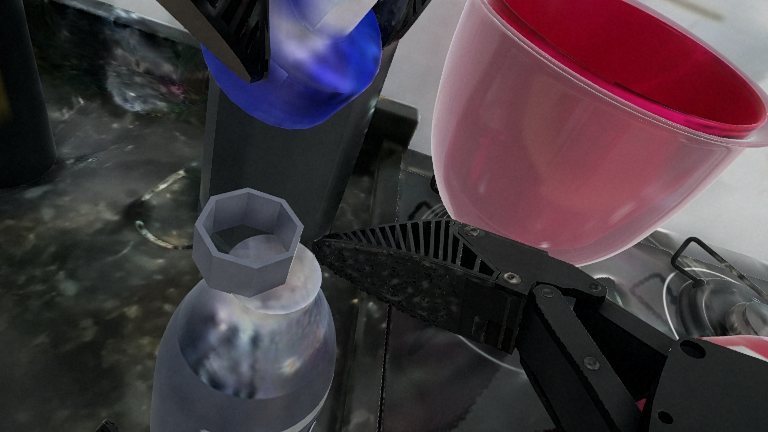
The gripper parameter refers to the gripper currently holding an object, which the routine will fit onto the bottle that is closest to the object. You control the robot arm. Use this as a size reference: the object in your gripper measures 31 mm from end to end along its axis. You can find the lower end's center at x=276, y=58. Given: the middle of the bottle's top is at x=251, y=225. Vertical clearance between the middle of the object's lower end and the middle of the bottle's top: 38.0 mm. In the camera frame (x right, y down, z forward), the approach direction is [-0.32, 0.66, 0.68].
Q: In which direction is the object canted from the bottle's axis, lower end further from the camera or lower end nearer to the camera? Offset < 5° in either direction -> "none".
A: Further
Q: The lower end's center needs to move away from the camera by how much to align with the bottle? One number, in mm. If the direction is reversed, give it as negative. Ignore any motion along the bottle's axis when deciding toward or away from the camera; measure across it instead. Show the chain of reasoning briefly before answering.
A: Lower end at x=276, y=58, bottle at x=251, y=225
Gap along the axis ≈ 38.0 mm
Pushed straight on, it lands at x=251, y=194
Its miss has a component of 30.2 px further from the camera
Scale that way ≈ 3.04 px/mm
Offset = 30.2 / 3.04 = 9.9 mm
Answer: -9.9
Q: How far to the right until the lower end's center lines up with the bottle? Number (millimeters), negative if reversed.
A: 1.5
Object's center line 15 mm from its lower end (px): x=316, y=14
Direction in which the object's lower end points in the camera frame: [-0.61, 0.25, 0.75]
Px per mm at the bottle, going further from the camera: 3.2
